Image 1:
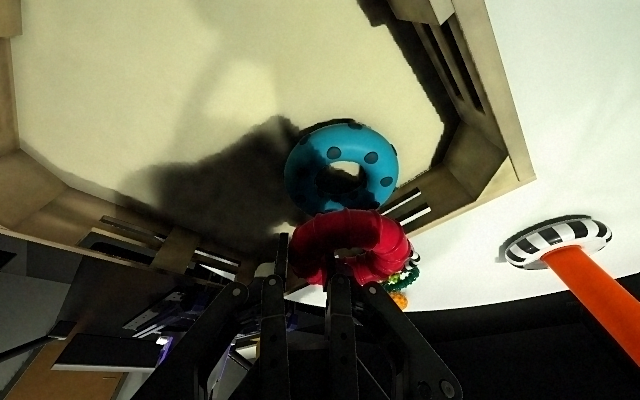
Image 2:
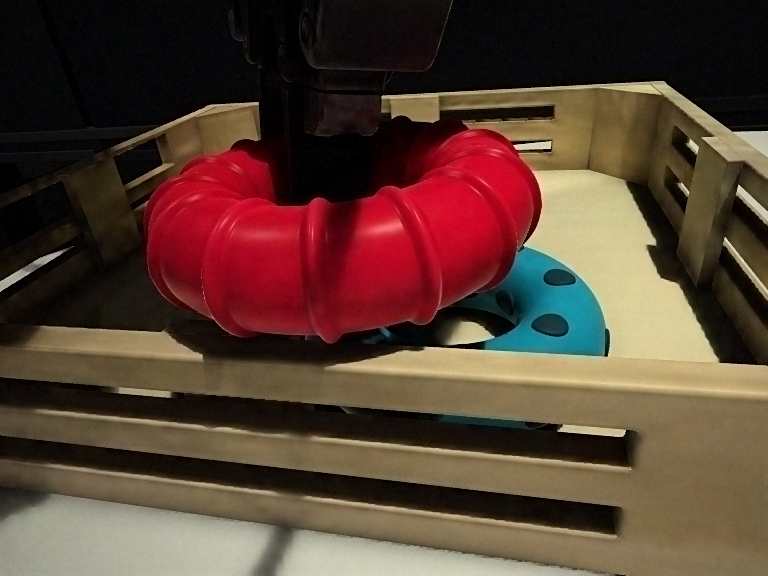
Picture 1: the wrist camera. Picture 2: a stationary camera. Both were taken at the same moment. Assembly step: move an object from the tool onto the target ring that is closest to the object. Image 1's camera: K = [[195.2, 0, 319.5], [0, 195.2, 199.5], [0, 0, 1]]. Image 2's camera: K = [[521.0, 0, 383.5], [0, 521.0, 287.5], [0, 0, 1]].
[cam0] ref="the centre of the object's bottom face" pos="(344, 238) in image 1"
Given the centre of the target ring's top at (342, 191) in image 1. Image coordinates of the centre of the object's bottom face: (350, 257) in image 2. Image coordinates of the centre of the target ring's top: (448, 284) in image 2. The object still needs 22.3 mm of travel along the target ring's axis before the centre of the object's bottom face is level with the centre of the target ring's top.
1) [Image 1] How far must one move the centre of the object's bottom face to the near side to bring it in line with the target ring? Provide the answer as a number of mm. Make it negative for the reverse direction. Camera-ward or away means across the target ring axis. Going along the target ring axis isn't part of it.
34.2
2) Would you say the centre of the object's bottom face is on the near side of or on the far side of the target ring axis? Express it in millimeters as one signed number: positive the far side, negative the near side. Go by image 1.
34.2
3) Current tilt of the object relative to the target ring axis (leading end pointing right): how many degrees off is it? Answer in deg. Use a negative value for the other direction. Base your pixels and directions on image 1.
1
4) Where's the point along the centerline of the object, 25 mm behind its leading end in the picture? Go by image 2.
(336, 166)
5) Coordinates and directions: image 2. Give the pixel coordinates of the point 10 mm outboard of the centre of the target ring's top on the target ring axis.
(447, 256)
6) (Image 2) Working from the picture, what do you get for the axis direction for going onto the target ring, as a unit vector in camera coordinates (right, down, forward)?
[0.09, 0.86, 0.50]
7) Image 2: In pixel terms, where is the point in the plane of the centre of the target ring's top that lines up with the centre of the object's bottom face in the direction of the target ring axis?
(359, 325)
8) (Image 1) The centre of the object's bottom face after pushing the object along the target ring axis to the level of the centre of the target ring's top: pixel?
(341, 218)
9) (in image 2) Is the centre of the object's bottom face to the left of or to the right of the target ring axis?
Left
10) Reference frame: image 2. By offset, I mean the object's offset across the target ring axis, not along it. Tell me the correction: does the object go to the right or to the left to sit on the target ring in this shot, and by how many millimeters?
To the right, 28.0 millimeters
